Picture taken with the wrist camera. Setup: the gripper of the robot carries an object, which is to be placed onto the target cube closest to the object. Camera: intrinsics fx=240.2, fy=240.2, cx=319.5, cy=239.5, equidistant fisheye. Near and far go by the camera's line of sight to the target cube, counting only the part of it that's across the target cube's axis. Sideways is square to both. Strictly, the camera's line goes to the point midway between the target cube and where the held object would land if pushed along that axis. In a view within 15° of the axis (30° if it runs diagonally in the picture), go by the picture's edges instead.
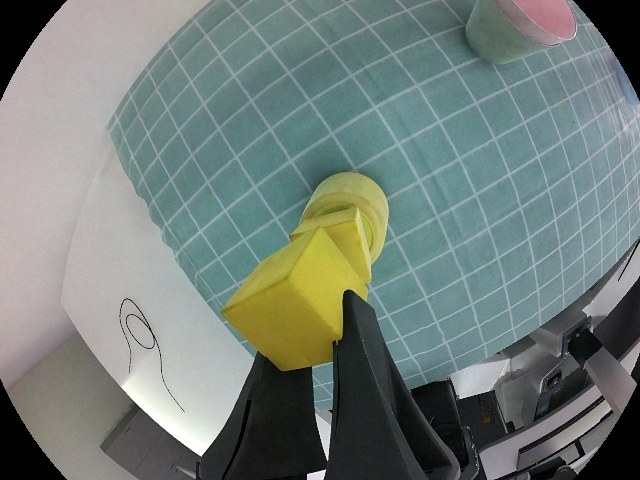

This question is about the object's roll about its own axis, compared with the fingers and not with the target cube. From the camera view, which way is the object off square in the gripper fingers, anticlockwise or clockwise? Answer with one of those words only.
anticlockwise
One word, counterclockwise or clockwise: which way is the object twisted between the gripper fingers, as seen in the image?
counterclockwise
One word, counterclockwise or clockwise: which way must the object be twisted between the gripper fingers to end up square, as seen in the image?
clockwise
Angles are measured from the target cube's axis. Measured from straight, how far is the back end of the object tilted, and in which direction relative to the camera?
9°, away from the camera
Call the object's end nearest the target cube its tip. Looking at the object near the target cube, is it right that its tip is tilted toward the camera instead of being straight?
Yes
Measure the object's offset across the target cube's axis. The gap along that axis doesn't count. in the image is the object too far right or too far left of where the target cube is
too far left
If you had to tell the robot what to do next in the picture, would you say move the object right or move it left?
I'd say move it right.
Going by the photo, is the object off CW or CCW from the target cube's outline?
It's off 18° CCW.
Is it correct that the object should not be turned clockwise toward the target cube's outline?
No
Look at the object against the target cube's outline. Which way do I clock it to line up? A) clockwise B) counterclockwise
A
